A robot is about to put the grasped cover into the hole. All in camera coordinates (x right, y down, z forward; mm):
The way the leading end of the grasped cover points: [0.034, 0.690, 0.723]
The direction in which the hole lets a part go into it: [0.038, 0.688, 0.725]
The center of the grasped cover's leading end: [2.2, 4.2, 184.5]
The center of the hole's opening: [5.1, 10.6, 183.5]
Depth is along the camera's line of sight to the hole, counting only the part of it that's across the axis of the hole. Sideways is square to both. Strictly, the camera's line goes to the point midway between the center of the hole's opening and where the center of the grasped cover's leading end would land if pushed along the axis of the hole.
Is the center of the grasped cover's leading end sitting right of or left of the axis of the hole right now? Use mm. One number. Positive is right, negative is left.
-2.8

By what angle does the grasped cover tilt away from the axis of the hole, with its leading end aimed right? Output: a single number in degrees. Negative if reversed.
0

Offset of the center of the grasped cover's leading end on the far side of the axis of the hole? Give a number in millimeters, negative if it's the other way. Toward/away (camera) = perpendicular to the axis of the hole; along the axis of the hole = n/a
5.4
